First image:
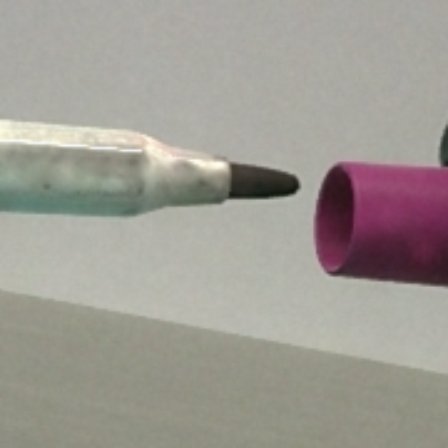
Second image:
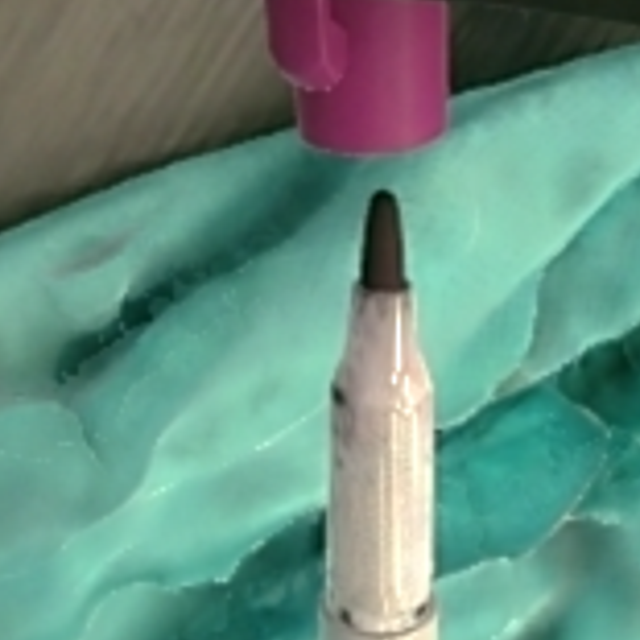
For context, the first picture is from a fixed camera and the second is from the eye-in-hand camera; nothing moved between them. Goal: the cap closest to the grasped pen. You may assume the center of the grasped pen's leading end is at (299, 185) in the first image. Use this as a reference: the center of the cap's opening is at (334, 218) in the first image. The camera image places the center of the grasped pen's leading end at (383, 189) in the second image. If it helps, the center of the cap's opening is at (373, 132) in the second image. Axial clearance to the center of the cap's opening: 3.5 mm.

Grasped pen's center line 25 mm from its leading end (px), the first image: (41, 168)
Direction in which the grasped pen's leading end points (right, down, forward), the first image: [0.95, 0.06, 0.31]
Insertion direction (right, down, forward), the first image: [0.93, 0.08, 0.36]
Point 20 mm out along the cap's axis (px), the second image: (385, 373)
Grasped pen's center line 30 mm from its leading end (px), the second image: (379, 537)
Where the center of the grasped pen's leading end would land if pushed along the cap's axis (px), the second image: (381, 144)
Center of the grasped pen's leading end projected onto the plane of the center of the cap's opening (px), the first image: (333, 188)
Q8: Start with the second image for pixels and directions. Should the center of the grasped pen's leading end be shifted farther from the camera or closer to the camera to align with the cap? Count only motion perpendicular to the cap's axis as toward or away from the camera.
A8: Farther
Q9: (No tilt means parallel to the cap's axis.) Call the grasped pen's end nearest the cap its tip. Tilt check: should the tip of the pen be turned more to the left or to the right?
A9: left
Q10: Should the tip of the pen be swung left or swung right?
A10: It should be swung left.
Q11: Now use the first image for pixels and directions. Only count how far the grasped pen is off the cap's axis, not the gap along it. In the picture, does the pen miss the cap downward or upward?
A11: It misses upward in the picture.
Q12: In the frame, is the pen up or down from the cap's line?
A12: It's up from the line in the frame.
